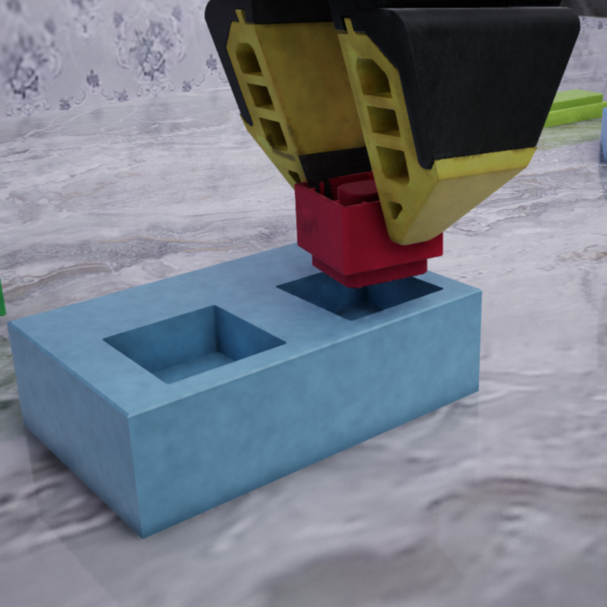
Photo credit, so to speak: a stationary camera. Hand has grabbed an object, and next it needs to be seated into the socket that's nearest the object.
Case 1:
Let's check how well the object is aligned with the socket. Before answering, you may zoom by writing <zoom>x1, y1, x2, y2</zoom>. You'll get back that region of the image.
<zoom>130, 40, 490, 400</zoom>
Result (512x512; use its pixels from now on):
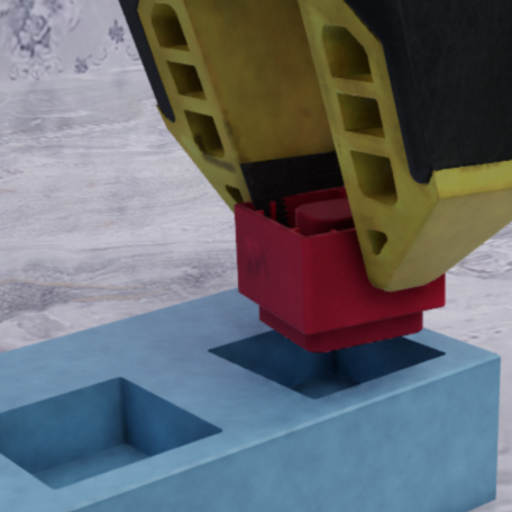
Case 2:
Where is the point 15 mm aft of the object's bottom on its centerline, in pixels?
(338, 254)
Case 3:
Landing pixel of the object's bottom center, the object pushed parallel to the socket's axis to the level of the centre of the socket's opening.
(340, 347)
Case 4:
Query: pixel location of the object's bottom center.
(339, 324)
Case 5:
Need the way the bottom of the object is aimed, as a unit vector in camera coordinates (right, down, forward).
[0.05, 0.93, 0.37]
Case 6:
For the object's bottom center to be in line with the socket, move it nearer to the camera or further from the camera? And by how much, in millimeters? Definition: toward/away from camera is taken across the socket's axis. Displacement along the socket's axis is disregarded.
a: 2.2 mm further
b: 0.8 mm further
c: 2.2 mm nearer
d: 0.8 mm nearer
c
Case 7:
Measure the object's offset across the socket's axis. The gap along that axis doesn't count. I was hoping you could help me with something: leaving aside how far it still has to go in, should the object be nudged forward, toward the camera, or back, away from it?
forward
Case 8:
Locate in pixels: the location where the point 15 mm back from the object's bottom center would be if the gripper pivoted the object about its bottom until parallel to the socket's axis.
(338, 254)
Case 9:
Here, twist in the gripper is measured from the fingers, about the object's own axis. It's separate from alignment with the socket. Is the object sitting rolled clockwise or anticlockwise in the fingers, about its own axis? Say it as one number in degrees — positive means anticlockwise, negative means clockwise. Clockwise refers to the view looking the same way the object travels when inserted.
-11
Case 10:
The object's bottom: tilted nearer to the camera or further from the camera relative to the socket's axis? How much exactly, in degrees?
Nearer, 1°
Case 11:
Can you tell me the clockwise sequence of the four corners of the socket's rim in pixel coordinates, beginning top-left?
(205, 350), (334, 311), (447, 353), (314, 400)
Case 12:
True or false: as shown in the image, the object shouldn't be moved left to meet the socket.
False
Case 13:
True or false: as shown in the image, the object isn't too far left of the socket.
True
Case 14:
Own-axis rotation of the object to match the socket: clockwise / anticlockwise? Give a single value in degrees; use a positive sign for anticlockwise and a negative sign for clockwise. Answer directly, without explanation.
12
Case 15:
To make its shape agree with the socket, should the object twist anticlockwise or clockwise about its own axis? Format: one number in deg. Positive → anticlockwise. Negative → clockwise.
12
